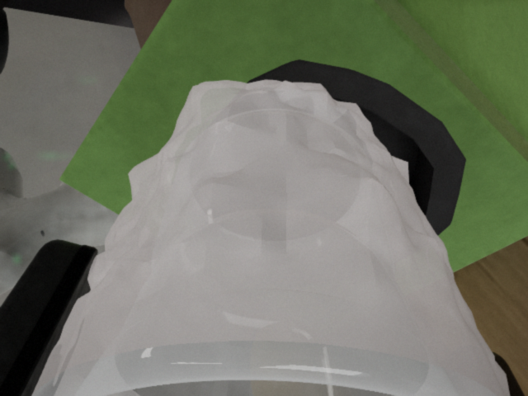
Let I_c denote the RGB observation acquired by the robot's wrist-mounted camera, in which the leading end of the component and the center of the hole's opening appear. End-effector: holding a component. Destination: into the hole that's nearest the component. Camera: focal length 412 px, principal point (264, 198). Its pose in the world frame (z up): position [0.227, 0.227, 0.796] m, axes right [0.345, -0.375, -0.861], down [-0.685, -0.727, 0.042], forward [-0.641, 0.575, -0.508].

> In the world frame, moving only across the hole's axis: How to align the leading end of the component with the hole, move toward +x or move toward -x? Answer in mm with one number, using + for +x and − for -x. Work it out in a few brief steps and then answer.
Move to the right ≈ 11.5 mm, along [0.30, -0.48, -0.82]
Move further from the camera ≈ 12.6 mm, along [-0.95, -0.15, -0.26]
x: 11.5 × 0.3 + 12.6 × -0.95 = -8.5 mm
Answer: -8.5
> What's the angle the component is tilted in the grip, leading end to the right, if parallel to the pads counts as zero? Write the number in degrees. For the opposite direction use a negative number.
-2
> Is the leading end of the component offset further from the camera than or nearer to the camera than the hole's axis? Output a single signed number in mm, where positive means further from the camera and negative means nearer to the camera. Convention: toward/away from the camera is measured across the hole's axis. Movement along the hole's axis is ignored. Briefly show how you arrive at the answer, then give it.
Leading end at (262, 183), hole at (308, 203)
Gap along the axis ≈ 9.6 mm
Pushed straight in, it lands at (267, 159)
Its miss has a component of 39.2 px nearer to the camera
Scale that way ≈ 3.1 px/mm
Offset = 39.2 / 3.1 = 12.6 mm
Answer: -12.6
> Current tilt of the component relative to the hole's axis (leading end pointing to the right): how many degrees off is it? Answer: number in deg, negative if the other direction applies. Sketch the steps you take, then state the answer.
Leading end at (262, 183)
30 mm back along its center line: (256, 297)
If it were straight, that would be at (242, 293)
The difference has a component of 14.2 px to the right
At about 5.82 px/mm, that's 14.2 / 5.82 = 2.4 mm
Its rear end leans asin(2.4 / 30) = 5° that way, so its leading end points to the left
Answer: -5
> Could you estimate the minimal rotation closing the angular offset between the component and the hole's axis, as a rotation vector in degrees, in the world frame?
[-5, 0, 0]
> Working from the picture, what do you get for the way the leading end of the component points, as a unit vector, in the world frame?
[0.01, 0.90, -0.43]
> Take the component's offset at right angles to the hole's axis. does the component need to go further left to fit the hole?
no
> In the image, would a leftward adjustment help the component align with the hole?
No
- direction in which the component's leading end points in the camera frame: [0.03, -0.68, 0.73]
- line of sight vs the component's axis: 41°
